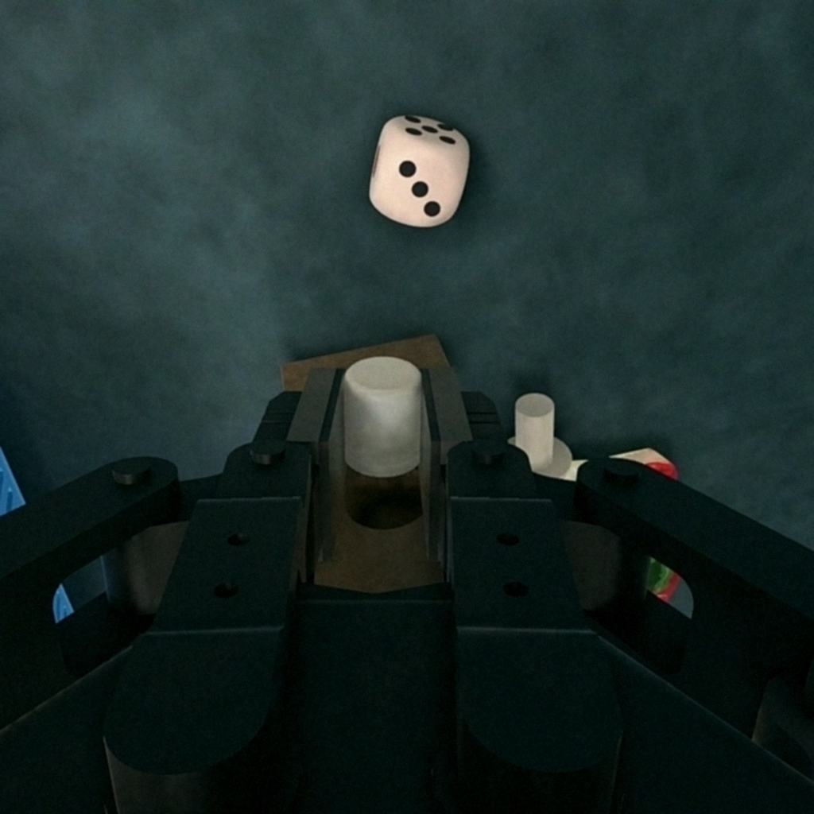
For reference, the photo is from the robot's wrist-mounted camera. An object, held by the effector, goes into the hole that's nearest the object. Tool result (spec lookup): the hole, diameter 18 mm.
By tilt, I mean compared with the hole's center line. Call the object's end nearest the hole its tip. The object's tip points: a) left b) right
a
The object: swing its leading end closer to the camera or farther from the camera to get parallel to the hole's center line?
Farther
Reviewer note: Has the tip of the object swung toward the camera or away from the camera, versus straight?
The tip has swung 5° toward the camera.
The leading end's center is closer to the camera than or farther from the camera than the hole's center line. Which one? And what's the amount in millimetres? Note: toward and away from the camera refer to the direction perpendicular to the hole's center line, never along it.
6.5 mm farther
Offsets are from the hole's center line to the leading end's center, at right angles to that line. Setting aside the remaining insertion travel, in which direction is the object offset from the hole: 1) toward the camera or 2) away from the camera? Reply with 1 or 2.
2
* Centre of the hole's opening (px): (387,495)
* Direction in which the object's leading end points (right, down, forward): [-0.02, 0.83, 0.55]
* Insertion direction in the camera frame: [0.10, 0.77, 0.63]
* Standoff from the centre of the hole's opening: 5.8 mm
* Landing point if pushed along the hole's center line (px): (386,472)
